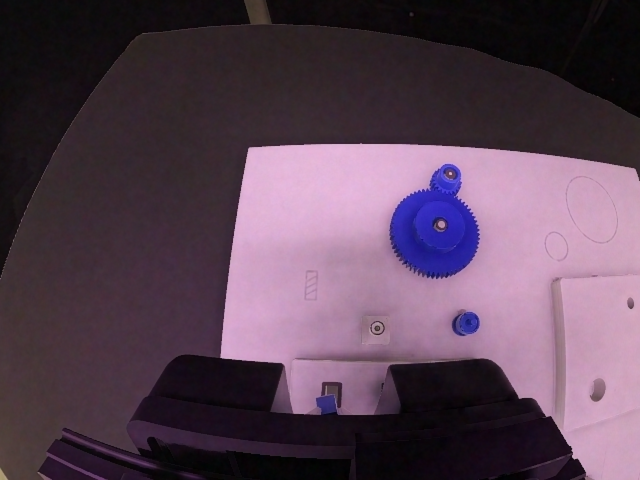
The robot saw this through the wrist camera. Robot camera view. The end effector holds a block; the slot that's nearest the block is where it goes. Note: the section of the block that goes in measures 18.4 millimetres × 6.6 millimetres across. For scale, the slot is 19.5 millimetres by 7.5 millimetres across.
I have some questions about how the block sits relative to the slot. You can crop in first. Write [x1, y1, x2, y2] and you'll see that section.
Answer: [290, 360, 390, 460]
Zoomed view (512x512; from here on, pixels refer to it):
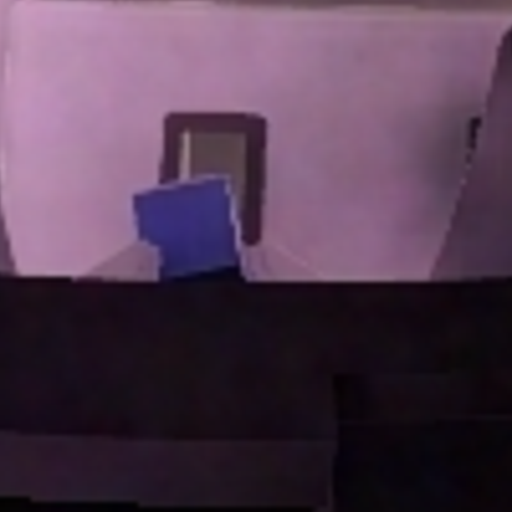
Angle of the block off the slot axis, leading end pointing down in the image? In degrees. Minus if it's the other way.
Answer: -3
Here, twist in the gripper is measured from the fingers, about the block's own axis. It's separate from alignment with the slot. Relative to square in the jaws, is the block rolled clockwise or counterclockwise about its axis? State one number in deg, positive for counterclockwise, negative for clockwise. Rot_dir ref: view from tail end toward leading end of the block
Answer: 13
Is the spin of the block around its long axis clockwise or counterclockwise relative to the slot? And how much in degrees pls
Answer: Counterclockwise, 14°
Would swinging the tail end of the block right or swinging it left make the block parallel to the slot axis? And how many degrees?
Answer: Left, 5°
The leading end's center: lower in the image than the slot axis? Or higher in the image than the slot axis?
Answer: Lower
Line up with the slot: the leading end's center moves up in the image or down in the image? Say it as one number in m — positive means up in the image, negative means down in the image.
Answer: 0.0026
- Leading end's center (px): (200, 260)
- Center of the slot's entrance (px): (210, 212)
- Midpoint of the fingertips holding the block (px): (197, 275)
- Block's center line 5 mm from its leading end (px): (200, 271)
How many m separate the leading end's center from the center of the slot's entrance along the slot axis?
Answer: Hard to tell from nearly end-on: probably 0.0060 to 0.0270 m. A look from the side would help.
